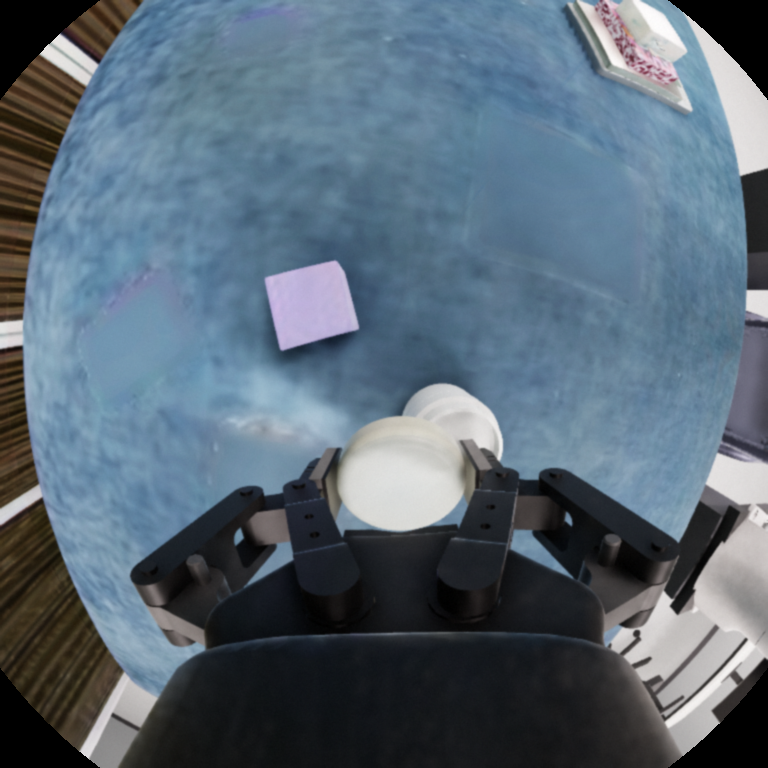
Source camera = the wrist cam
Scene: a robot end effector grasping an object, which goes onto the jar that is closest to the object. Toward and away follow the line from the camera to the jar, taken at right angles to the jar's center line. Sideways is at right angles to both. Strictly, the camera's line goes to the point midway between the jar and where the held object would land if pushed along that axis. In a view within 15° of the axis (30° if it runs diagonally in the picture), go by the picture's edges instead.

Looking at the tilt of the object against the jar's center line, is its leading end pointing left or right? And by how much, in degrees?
6.5 deg right
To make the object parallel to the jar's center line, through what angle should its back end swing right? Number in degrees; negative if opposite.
+6.5
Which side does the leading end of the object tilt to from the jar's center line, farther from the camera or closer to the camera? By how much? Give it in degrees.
9.6 deg closer
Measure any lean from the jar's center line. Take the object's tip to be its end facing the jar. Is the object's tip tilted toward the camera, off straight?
Yes.
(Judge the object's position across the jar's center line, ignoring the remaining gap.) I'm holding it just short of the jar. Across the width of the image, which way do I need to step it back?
To the right.
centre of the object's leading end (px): (401, 470)
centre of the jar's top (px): (459, 452)
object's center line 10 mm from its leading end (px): (401, 484)
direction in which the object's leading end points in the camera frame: [0.02, -0.38, 0.93]
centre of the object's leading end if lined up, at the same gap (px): (463, 459)
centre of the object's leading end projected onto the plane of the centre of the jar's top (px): (399, 463)
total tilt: 11.6 deg
